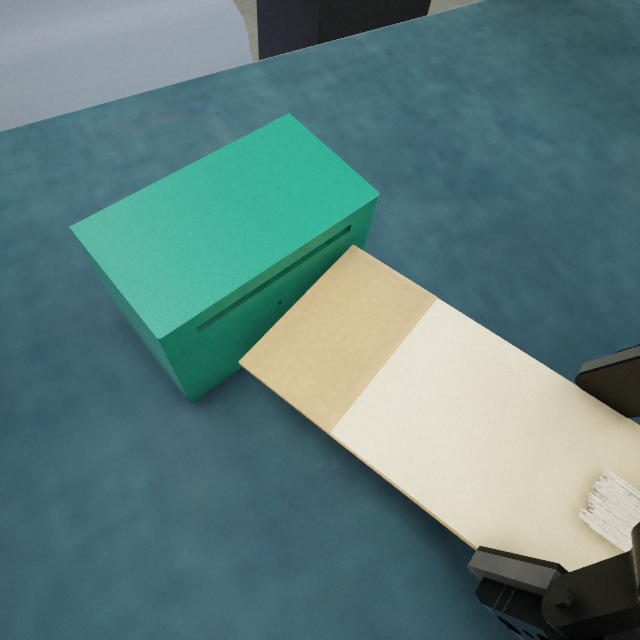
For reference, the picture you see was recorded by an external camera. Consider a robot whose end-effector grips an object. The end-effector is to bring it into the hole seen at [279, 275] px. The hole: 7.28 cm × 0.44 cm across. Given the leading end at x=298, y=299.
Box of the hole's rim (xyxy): [196, 224, 351, 333]
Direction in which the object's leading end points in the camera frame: [-0.77, -0.56, 0.30]
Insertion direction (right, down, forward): [-0.66, -0.69, 0.30]
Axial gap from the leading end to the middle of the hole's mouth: 8 mm
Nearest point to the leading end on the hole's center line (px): x=292, y=289
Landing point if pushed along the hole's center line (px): x=286, y=285
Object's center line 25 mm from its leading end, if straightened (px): x=341, y=344
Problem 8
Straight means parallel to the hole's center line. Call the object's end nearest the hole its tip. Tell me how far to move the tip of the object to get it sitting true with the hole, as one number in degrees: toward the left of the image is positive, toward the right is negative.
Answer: -10°
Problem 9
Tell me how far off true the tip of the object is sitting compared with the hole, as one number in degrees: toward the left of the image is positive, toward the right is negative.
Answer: 10°
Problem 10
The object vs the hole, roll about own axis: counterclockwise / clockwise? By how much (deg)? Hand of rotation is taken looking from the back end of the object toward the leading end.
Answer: 1 deg counterclockwise
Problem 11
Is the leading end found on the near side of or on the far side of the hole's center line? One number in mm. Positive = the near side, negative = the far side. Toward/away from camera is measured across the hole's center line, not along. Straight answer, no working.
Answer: -12
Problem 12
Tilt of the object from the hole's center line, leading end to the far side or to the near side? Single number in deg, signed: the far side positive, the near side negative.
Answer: 1
